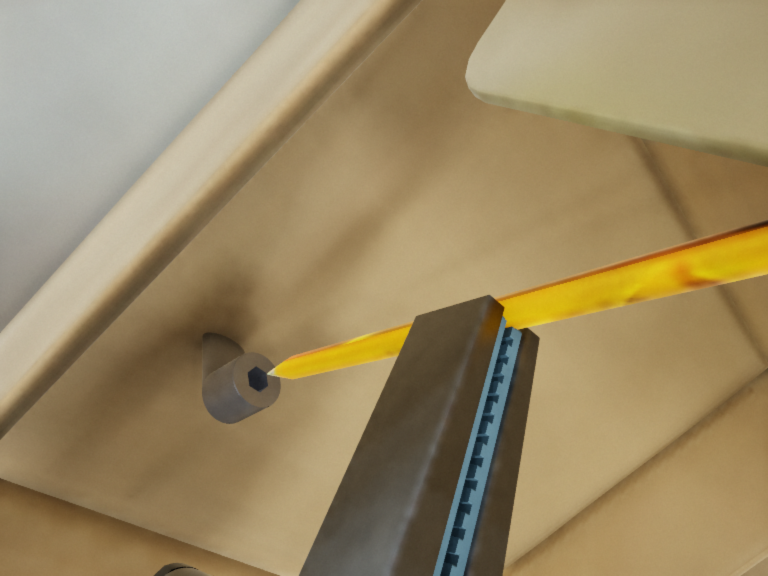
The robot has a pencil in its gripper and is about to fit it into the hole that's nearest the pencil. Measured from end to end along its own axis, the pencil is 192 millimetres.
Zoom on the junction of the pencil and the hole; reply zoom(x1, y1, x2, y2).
zoom(210, 300, 330, 420)
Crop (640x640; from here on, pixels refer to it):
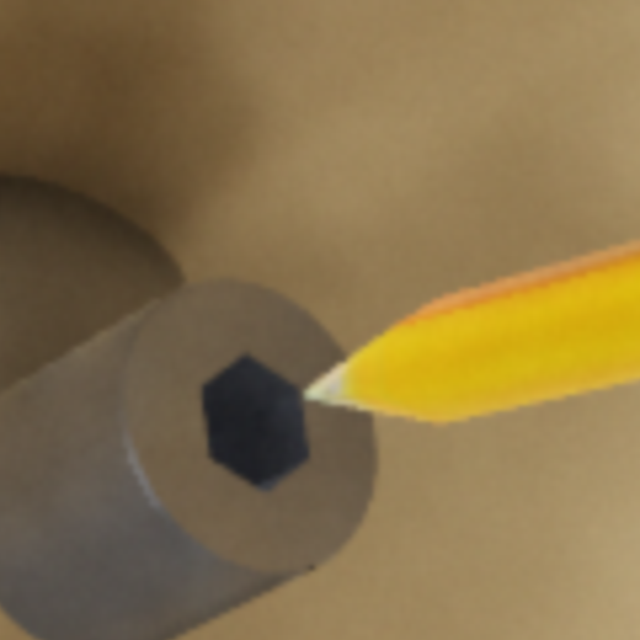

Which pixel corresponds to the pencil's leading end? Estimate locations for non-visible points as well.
(307, 394)

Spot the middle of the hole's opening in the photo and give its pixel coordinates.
(255, 422)

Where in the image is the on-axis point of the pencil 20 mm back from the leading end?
(445, 358)

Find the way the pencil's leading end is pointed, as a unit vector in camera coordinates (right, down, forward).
[-0.60, 0.23, 0.76]

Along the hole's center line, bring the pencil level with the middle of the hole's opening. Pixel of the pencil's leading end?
(254, 423)

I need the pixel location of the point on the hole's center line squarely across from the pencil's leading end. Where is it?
(309, 393)

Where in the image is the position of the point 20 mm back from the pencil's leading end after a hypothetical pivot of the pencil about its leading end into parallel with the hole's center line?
(497, 290)

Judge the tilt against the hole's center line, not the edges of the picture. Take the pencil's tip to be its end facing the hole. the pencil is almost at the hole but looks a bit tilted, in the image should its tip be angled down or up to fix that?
its tip should be angled down.

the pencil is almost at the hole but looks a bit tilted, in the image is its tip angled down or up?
its tip is angled up.

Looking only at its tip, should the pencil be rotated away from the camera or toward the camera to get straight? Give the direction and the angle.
Toward the camera, 18.0°

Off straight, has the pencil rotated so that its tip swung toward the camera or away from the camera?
Away from the camera
